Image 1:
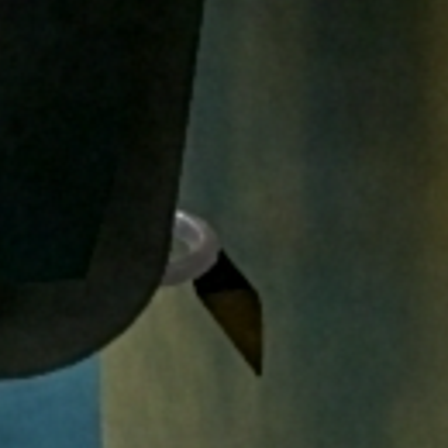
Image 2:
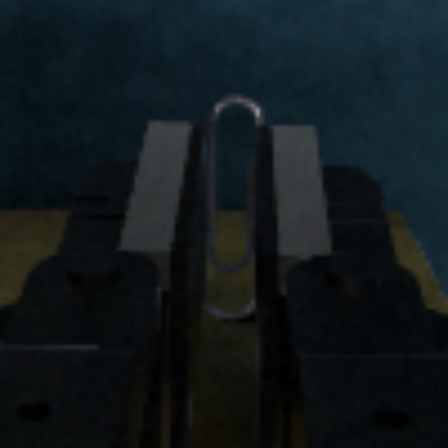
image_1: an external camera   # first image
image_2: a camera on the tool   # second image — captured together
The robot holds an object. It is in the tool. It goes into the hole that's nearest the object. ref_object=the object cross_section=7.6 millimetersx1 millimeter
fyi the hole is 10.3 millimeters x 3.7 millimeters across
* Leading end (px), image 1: (215, 238)
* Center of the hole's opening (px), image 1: (225, 294)
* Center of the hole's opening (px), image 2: (262, 317)
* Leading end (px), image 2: (229, 319)
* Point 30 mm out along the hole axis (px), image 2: (269, 82)
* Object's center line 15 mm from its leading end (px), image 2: (231, 205)
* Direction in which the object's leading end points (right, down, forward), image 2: [-0.01, 0.97, 0.22]
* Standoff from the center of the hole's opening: 1 mm
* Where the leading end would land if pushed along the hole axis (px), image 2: (229, 331)
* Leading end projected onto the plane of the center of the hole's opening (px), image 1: (257, 233)
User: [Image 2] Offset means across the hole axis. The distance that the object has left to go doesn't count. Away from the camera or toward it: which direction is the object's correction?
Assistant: Away from the camera.
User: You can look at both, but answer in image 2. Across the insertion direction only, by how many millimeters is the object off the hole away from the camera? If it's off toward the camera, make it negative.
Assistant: -5 mm
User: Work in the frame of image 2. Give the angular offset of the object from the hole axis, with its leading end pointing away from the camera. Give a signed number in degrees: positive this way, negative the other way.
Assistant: 7
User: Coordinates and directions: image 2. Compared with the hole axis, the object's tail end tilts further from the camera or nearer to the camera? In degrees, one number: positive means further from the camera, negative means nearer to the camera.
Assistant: -7
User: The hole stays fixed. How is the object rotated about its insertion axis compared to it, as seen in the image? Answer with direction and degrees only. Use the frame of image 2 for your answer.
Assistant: clockwise 4 degrees
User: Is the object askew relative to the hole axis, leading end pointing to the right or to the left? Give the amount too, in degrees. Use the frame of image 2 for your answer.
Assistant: 1° right
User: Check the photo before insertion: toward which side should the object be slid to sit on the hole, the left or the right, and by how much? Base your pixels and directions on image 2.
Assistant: The right, 4 mm
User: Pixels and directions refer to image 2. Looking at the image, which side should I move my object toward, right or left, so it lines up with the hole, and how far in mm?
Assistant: Right, 4 mm
